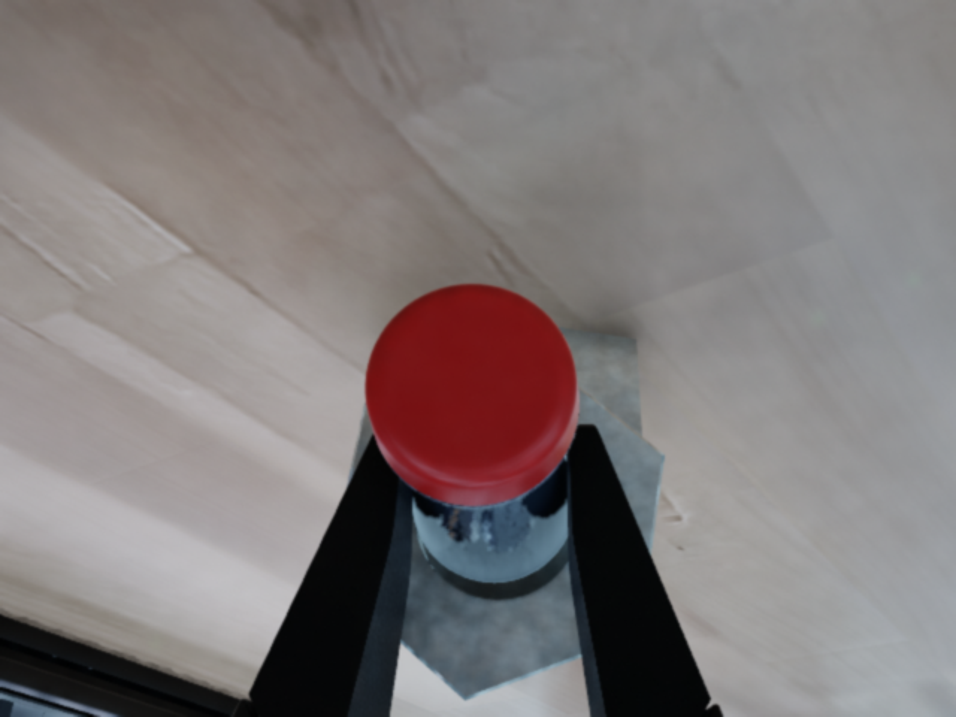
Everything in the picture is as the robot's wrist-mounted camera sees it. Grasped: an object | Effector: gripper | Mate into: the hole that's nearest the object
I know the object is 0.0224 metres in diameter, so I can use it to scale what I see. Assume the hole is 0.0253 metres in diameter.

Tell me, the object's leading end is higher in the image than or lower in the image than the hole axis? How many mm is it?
0.1 mm lower

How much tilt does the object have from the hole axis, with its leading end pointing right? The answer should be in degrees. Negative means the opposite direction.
1

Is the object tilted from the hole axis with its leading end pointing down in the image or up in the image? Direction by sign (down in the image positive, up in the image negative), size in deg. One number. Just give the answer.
1

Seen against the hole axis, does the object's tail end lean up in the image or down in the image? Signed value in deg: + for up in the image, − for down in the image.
1
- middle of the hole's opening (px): (497, 515)
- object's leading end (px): (494, 501)
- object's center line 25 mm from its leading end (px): (487, 466)
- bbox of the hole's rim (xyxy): [415, 434, 580, 599]
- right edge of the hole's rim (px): (581, 514)
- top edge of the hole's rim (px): (497, 433)
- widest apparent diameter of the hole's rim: 167 px
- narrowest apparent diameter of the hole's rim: 165 px
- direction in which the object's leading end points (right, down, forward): [0.05, 0.29, 0.96]
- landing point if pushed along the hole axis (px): (495, 515)
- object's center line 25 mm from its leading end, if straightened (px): (491, 471)
